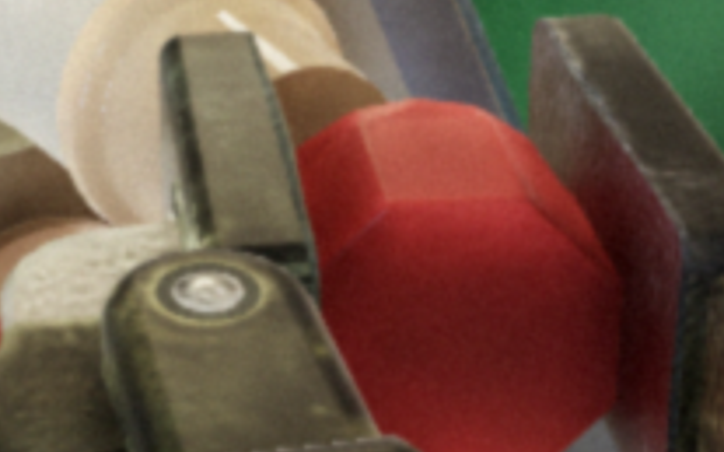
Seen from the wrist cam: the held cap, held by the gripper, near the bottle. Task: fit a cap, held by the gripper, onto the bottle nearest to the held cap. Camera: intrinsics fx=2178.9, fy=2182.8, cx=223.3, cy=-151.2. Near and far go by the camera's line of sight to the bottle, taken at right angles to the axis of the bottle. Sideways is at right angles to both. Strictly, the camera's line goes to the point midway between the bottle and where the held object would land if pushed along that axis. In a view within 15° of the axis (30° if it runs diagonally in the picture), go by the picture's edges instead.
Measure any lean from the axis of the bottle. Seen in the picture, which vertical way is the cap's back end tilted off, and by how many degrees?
Down, 17.6°

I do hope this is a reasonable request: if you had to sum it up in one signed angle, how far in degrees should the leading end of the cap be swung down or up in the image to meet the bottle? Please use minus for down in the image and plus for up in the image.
-17.6°

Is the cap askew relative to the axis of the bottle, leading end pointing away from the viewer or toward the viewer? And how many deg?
10.3° away

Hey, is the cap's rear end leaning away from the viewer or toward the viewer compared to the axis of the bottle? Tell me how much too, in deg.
10.3° toward
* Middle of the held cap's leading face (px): [410, 246]
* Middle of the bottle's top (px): [309, 173]
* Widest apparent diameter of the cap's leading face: 320 px
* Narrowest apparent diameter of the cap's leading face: 283 px
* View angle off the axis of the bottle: 33.0°
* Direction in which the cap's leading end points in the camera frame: [-0.11, -0.32, 0.94]
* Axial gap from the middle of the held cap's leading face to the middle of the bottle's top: 16.2 mm
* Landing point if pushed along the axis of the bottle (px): [308, 179]
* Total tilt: 20.3°
